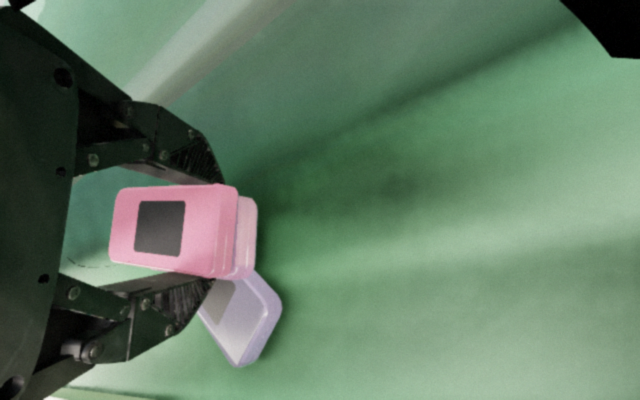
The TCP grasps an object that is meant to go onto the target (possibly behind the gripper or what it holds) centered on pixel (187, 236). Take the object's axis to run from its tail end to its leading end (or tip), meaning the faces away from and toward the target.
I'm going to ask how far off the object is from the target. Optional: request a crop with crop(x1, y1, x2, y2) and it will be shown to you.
crop(80, 150, 290, 360)
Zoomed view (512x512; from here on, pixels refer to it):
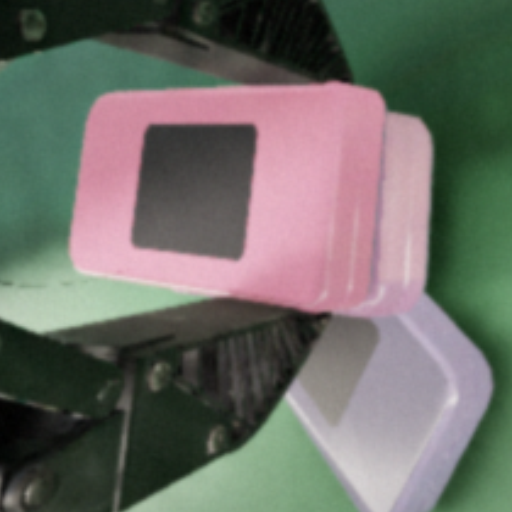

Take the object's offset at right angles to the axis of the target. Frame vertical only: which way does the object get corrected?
Toward the bottom

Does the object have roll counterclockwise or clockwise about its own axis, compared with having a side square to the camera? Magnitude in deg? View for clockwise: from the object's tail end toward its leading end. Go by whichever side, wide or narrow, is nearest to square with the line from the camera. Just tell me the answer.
0°

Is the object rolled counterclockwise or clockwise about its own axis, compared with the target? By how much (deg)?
2° clockwise

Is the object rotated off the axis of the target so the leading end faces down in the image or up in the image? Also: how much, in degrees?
0°

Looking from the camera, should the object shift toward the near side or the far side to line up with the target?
Far side

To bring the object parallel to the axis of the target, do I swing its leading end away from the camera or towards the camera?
towards

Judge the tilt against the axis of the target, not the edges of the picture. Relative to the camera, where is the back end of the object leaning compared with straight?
Toward the camera
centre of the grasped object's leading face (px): [242, 191]
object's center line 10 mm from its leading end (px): [209, 189]
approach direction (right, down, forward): [0.57, 0.13, 0.81]
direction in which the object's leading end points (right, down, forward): [0.47, 0.13, 0.87]
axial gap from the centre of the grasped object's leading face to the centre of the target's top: 8.7 mm
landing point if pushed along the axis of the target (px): [270, 192]
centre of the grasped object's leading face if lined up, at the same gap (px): [234, 210]
